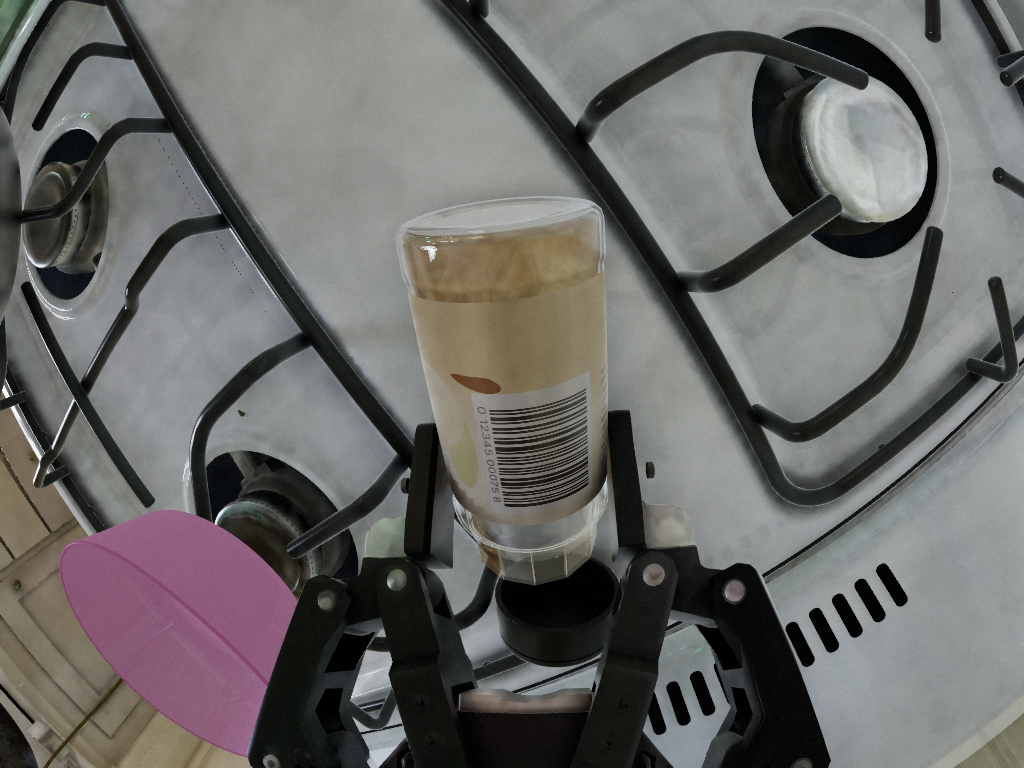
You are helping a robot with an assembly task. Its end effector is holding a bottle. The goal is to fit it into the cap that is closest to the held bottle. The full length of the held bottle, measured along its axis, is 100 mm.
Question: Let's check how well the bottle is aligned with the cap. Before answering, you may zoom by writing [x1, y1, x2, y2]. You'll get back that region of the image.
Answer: [170, 138, 800, 768]
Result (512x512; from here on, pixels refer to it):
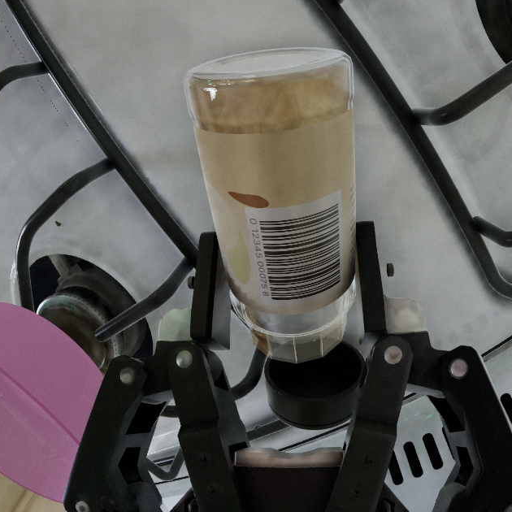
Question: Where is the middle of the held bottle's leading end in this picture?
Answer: (297,324)
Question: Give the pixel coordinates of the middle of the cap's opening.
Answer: (315,365)
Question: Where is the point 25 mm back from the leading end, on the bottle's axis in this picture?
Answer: (292,277)
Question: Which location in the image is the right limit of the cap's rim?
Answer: (361,362)
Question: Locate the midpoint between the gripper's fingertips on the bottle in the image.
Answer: (289,233)
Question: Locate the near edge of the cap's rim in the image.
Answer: (316,398)
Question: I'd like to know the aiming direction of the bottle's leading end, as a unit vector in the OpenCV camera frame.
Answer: [0.11, 0.87, 0.49]
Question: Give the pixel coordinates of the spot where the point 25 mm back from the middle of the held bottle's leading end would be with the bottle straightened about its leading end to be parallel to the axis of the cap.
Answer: (294,268)
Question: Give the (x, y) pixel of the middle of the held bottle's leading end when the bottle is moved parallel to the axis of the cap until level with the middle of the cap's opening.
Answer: (299,369)
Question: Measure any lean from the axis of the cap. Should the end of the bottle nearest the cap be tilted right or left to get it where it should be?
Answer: left
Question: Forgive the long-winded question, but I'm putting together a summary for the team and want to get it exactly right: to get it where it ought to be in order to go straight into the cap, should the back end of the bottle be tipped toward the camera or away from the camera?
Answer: Away
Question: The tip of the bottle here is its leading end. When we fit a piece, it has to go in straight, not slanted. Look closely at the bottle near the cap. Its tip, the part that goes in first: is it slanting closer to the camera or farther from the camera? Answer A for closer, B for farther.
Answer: B
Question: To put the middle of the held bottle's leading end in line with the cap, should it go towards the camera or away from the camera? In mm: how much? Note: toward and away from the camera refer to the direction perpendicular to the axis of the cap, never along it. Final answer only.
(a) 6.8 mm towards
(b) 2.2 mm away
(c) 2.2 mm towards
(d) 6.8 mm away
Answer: b
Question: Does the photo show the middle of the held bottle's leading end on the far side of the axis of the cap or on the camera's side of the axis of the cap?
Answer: Camera's side
